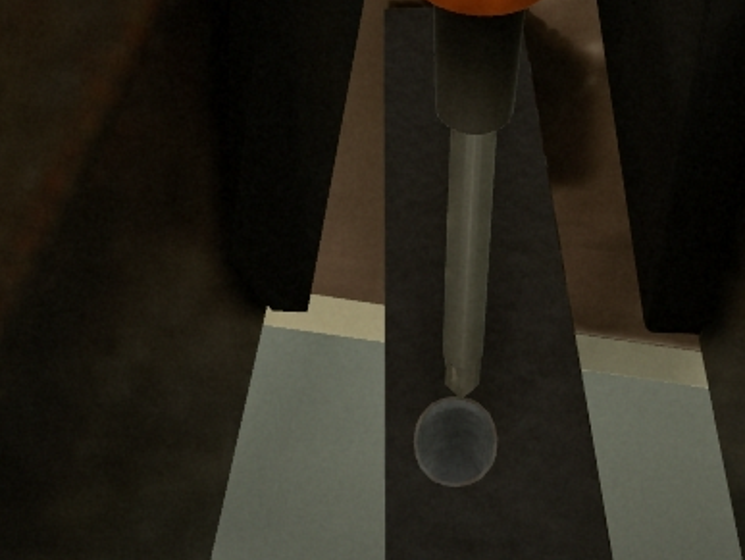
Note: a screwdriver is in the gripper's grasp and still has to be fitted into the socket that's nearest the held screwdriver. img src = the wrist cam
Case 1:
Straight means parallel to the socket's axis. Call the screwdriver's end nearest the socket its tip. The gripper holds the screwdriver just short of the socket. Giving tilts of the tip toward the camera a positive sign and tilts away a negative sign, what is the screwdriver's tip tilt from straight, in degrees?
+9°
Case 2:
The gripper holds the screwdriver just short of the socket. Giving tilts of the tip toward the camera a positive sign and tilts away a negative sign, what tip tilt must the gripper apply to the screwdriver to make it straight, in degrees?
-9°
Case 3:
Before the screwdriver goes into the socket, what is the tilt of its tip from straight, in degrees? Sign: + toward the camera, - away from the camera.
+9°
